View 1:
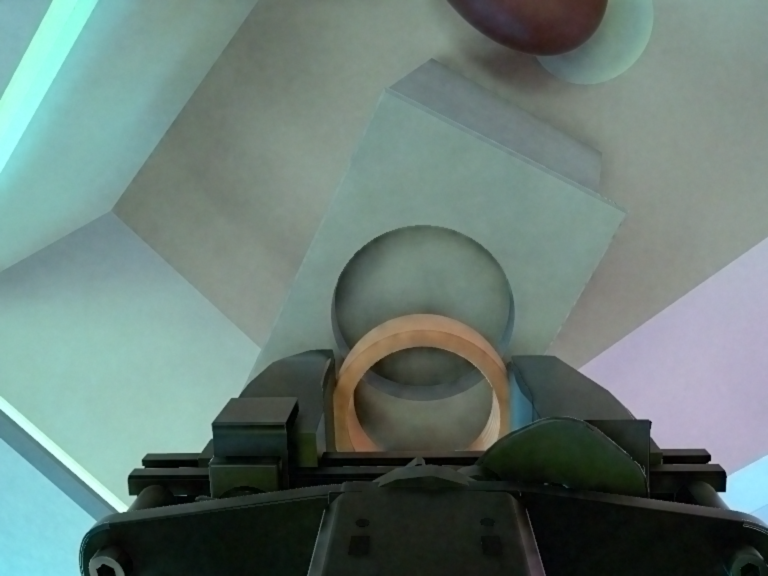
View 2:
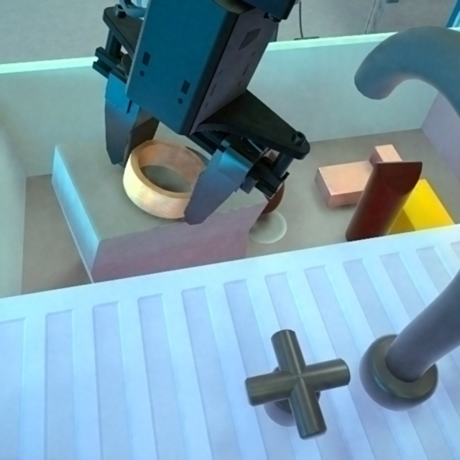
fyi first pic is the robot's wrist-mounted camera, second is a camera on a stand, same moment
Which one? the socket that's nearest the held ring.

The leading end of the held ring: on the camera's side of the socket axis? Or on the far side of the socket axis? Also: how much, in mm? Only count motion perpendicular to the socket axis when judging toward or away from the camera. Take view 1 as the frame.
19.2 mm to the far side
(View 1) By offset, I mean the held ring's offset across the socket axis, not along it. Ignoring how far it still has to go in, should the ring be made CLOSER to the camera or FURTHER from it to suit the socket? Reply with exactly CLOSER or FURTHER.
CLOSER
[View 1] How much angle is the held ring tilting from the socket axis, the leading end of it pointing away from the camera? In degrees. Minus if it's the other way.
4
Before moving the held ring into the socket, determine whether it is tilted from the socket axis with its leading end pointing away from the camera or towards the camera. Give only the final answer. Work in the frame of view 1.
Away
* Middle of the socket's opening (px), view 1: [422, 315]
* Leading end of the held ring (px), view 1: [422, 397]
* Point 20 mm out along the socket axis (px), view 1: [423, 344]
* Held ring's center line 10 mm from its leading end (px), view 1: [423, 412]
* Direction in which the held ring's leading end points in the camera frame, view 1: [0.04, -0.19, 0.98]
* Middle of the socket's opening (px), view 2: [183, 172]
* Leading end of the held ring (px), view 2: [162, 188]
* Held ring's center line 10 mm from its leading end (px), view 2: [168, 174]
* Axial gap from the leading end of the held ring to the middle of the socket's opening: 1.6 mm
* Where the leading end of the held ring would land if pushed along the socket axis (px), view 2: [161, 190]
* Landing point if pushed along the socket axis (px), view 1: [422, 394]
